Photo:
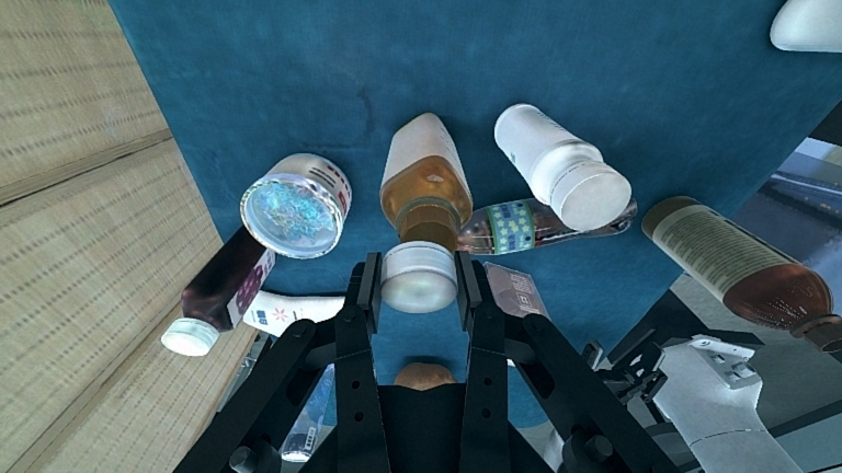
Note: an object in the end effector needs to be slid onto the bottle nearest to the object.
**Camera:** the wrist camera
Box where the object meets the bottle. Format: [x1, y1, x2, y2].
[340, 190, 490, 340]
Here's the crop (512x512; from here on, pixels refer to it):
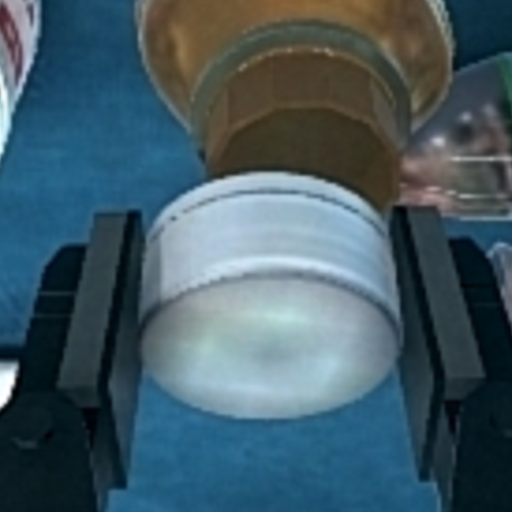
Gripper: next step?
Swing the object's back end 7.5° toward the viewer, pivoting on its leading end. Move the object 6.6 mm to the right and 3.7 mm toward the viewer. Then slide it straight on.
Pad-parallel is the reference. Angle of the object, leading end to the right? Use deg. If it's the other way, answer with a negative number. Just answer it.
0.4
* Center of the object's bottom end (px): (268, 257)
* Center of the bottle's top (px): (305, 181)
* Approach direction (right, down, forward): [-0.01, -0.61, 0.79]
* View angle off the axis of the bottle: 39.0°
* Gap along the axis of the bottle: 15.3 mm
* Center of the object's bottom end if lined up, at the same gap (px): (308, 240)
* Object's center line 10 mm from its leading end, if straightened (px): (268, 302)
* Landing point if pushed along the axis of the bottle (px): (268, 198)
